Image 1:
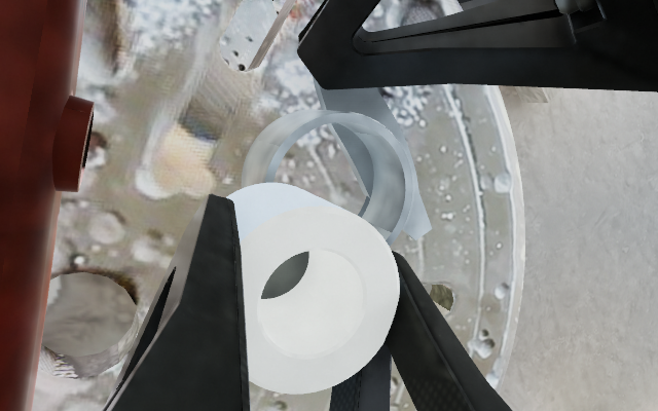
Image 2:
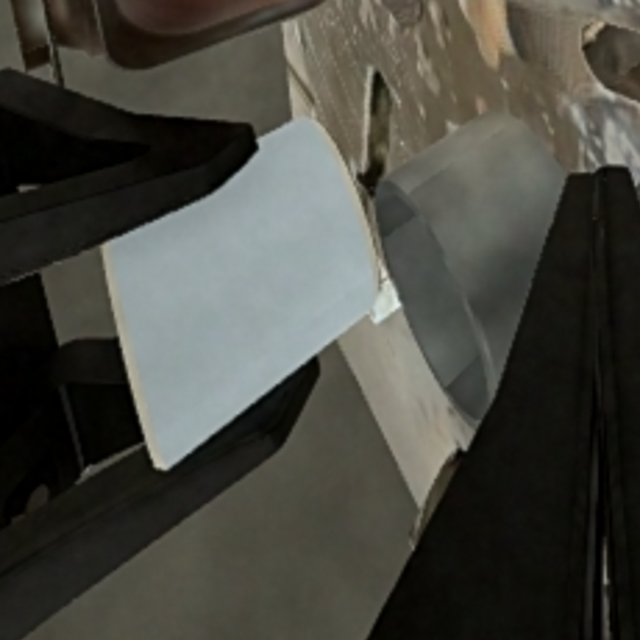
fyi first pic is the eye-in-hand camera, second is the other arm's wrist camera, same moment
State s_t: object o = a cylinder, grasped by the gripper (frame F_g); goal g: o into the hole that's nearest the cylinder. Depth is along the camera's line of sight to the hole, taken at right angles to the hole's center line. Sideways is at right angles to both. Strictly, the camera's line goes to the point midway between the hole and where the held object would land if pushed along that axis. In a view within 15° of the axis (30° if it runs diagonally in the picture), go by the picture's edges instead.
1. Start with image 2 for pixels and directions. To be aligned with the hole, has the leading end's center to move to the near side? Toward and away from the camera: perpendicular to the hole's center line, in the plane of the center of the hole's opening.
Yes
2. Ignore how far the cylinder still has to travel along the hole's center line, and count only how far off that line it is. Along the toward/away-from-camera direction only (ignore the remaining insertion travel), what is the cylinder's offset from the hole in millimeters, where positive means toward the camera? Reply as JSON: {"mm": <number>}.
{"mm": -11.0}
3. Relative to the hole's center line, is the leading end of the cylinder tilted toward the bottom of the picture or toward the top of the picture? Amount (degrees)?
0°
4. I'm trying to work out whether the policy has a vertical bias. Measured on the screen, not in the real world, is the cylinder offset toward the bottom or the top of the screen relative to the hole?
Top
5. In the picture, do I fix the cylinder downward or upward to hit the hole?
Fix it downward in the picture.
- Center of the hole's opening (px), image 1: [341, 194]
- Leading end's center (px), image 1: [267, 256]
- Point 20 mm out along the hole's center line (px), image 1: [377, 210]
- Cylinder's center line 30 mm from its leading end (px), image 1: [310, 300]
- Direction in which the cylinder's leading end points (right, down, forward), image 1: [-0.35, -0.17, 0.92]
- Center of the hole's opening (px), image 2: [427, 299]
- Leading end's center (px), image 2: [341, 204]
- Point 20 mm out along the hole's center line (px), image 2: [301, 403]
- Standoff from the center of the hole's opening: 4.6 mm
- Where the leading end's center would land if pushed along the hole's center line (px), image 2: [365, 188]
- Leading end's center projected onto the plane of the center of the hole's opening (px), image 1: [262, 251]
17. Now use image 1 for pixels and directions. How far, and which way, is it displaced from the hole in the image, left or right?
19.9 mm left
